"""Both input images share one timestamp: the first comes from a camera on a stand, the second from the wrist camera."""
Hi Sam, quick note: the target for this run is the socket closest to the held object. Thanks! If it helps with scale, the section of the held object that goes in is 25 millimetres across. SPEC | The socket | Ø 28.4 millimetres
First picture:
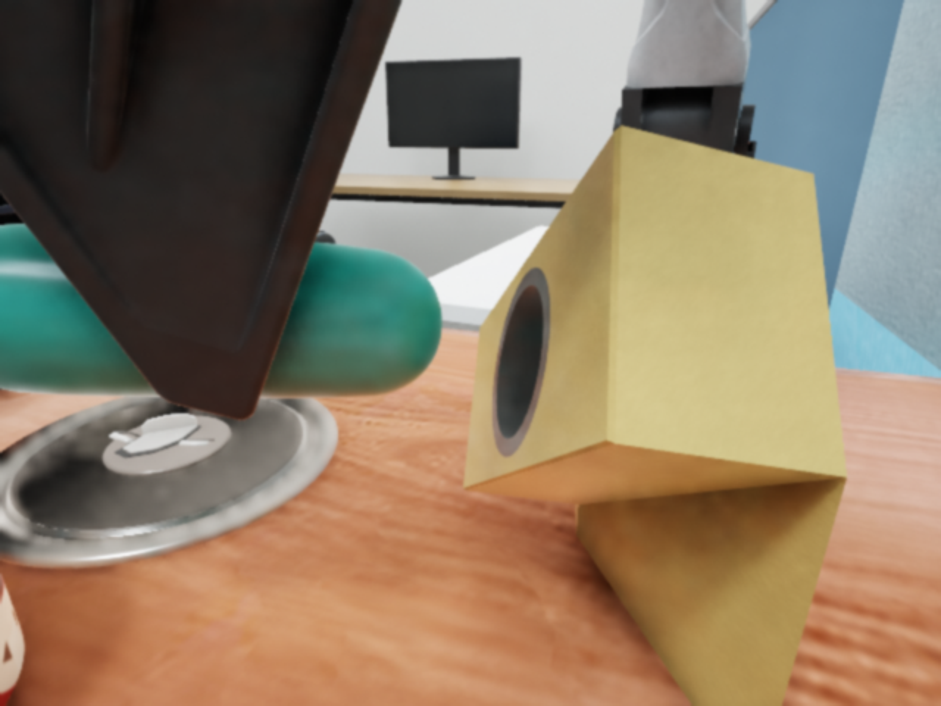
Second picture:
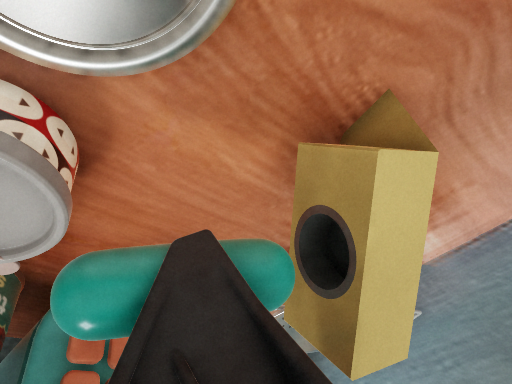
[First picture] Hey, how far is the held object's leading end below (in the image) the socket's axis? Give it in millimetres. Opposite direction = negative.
-4.0

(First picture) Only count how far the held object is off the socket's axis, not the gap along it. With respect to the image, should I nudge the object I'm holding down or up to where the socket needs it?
down

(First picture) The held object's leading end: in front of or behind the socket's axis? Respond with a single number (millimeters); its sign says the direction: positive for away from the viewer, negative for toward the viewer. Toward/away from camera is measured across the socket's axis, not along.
-3.4

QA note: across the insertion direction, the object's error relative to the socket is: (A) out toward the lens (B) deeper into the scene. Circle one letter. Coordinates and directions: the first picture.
A

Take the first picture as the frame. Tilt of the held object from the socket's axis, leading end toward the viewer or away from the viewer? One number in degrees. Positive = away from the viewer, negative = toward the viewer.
4

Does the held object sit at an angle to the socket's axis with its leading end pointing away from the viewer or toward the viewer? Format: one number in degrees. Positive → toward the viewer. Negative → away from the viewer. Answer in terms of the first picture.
-4

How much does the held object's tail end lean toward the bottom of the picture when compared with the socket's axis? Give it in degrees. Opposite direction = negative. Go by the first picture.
8

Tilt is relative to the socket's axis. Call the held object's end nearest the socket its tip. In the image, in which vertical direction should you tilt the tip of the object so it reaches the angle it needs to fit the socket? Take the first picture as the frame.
Down
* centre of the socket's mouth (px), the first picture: (517, 361)
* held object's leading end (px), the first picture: (440, 325)
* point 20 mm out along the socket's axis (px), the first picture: (409, 343)
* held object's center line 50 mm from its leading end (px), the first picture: (117, 312)
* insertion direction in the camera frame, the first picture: [0.97, 0.16, 0.17]
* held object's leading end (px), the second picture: (290, 271)
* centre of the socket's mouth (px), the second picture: (321, 251)
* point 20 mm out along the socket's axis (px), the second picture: (276, 257)
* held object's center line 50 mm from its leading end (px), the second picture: (139, 289)
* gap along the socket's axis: 15.5 mm
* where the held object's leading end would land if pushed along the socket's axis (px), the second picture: (325, 265)
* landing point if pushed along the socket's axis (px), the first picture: (525, 340)

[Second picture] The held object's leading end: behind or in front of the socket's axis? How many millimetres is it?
in front, 0.4 mm
